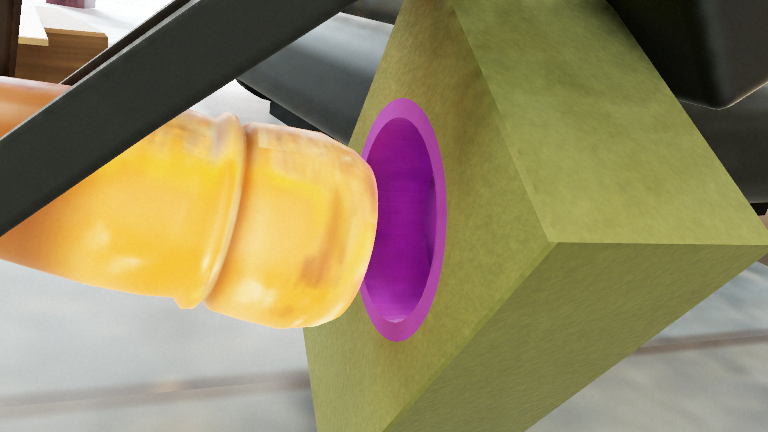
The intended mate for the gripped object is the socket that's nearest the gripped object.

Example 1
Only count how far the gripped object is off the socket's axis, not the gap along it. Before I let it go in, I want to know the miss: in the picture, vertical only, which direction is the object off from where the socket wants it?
Down

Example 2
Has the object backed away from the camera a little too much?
Yes

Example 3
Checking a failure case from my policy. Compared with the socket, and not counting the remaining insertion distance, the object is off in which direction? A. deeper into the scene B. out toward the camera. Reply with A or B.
A

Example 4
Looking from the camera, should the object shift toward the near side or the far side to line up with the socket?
Near side

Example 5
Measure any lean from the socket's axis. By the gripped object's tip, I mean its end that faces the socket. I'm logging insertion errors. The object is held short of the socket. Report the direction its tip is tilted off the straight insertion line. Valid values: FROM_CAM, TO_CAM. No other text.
FROM_CAM

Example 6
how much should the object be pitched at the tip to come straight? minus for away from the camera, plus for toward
+3°

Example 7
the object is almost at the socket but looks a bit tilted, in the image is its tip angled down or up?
its tip is angled down.

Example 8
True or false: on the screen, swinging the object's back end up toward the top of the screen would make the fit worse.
True

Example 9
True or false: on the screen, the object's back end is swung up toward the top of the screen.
True
